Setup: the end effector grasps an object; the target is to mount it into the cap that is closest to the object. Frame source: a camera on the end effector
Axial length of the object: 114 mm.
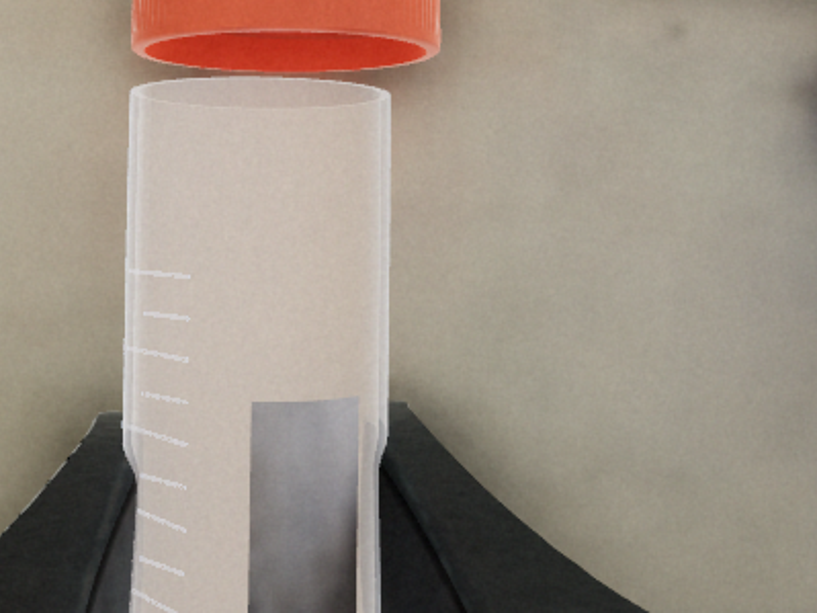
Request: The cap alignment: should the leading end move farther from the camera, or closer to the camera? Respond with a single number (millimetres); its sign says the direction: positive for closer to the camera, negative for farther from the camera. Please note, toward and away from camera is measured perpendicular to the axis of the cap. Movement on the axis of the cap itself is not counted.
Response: +1.5
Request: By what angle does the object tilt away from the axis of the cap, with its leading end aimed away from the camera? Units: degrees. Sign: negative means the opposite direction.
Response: +1
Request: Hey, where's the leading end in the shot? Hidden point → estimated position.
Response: (259, 95)
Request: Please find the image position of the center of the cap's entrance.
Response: (284, 54)
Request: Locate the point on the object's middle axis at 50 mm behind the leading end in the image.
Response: (252, 543)
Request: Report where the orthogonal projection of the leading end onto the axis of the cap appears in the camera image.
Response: (283, 94)
